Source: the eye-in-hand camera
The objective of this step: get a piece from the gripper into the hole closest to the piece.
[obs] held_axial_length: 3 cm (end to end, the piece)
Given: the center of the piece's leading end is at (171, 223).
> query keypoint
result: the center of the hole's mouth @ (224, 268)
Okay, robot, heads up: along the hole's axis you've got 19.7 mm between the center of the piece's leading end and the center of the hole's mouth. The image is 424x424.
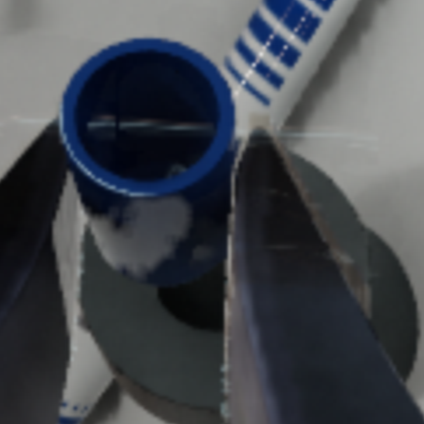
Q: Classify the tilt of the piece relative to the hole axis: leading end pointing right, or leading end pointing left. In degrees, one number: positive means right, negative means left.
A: 0.0

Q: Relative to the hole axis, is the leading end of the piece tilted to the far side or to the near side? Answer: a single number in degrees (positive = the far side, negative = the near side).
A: -0.2
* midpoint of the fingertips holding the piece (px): (158, 110)
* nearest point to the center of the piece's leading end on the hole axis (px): (224, 221)
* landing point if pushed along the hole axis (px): (177, 269)
